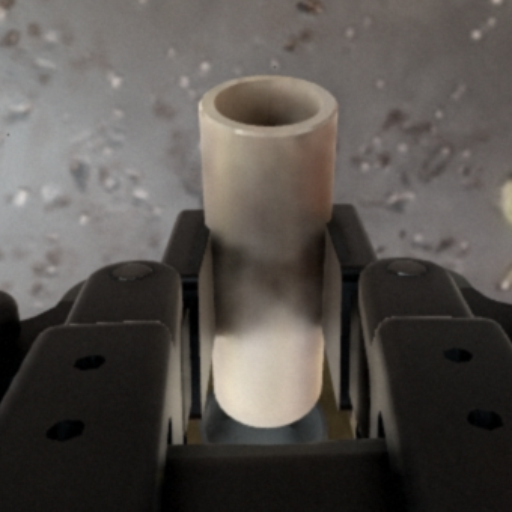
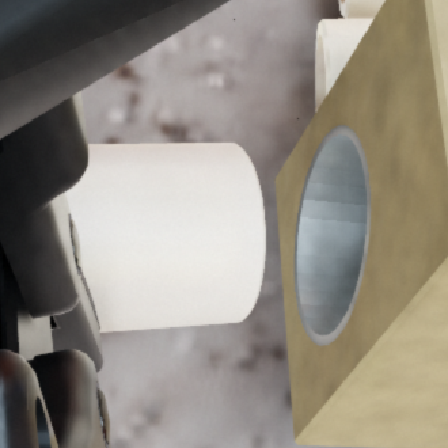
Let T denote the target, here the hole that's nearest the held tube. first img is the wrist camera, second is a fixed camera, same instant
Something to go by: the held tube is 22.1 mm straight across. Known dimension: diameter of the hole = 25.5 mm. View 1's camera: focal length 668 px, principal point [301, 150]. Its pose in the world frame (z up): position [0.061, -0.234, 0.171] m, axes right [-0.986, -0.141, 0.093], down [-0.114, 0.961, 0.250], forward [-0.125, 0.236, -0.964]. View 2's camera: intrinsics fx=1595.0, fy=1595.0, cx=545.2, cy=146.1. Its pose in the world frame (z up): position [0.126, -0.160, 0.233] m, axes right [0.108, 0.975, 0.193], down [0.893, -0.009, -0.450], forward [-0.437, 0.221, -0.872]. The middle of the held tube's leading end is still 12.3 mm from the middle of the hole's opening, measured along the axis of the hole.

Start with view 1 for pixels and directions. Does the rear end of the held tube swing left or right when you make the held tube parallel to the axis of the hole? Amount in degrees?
7.7° right
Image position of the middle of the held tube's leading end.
[267, 383]
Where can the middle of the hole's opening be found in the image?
[264, 422]
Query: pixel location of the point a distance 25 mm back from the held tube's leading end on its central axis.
[268, 290]
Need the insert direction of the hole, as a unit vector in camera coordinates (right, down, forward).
[-0.16, 0.86, 0.49]
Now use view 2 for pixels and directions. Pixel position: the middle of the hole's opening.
[330, 234]
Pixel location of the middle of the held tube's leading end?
[236, 232]
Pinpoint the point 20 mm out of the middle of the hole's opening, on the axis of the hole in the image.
[174, 220]
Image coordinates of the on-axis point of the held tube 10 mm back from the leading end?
[156, 235]
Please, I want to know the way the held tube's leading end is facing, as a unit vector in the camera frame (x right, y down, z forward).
[0.87, -0.01, 0.49]
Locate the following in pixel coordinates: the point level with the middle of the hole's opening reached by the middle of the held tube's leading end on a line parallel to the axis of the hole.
[330, 240]
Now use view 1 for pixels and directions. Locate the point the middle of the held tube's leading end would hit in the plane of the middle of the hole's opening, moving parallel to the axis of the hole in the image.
[260, 422]
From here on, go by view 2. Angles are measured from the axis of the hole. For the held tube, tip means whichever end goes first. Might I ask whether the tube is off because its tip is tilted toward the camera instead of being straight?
No
